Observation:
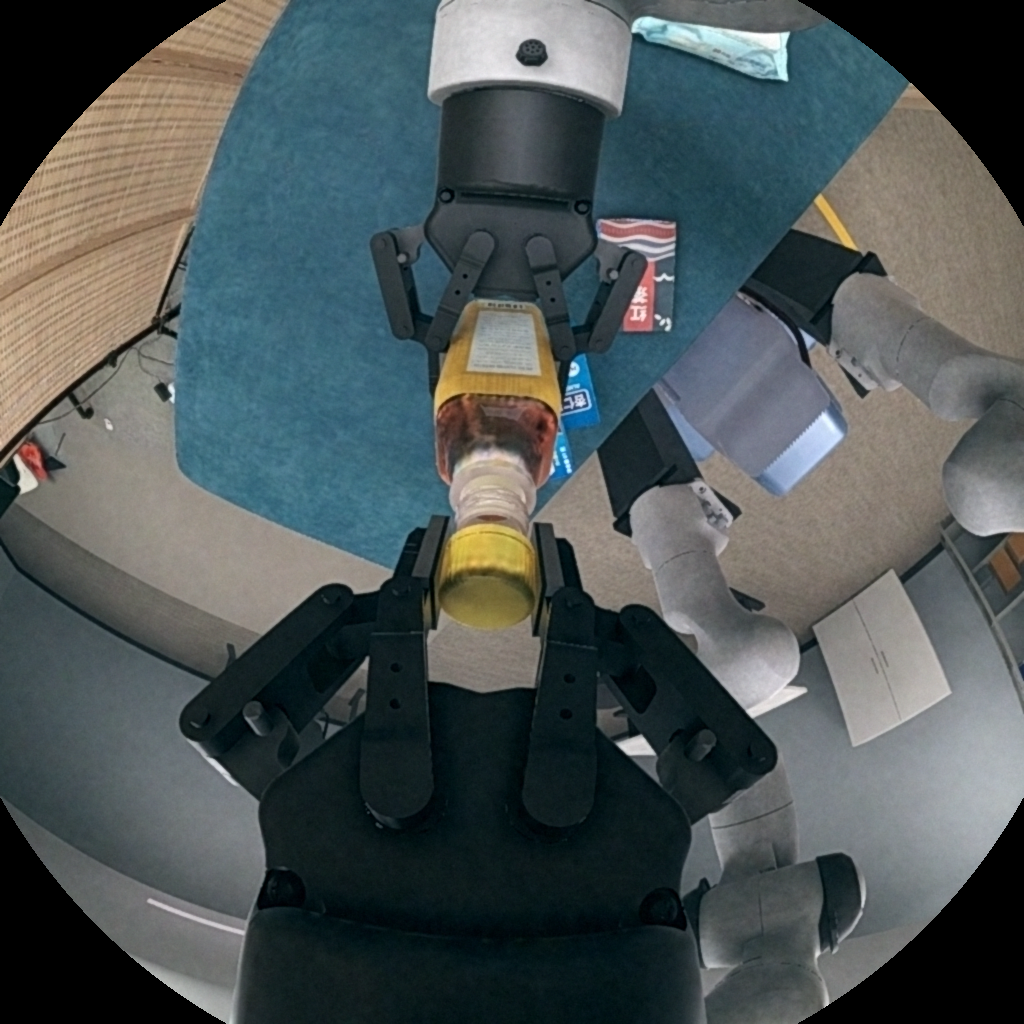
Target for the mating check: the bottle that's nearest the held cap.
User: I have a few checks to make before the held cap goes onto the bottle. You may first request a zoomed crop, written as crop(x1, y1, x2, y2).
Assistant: crop(410, 450, 560, 600)
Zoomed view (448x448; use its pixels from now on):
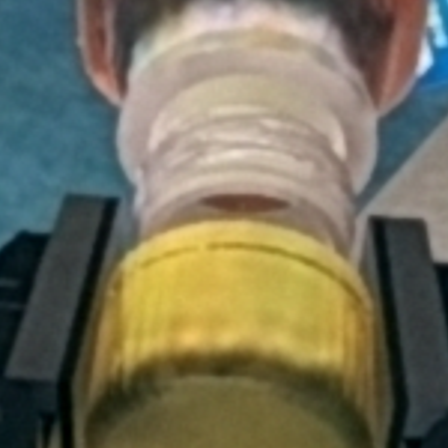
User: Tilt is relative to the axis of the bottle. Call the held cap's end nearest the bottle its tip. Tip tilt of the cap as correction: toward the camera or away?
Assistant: As correction, the tip should be tilted 2° toward the camera.
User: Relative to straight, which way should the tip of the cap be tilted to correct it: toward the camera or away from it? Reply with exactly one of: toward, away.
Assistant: toward
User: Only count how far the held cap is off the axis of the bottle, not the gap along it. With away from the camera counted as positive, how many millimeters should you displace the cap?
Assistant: -2 mm
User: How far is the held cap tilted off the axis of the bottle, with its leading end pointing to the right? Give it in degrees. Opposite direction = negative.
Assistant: 1
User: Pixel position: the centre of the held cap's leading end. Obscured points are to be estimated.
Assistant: [237, 313]
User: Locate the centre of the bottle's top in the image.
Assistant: [242, 258]
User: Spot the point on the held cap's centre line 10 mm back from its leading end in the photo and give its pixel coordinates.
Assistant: [233, 381]
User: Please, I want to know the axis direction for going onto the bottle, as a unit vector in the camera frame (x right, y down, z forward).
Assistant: [0.00, -0.70, 0.71]
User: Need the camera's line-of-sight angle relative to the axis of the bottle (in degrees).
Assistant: 48
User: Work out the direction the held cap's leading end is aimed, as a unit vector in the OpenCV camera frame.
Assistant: [0.01, -0.67, 0.74]
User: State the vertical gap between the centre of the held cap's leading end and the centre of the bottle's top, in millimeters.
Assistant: 7
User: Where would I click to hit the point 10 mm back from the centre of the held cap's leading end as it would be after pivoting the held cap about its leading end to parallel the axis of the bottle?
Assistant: [234, 384]
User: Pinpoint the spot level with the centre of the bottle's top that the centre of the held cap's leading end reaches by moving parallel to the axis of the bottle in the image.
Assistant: [240, 269]
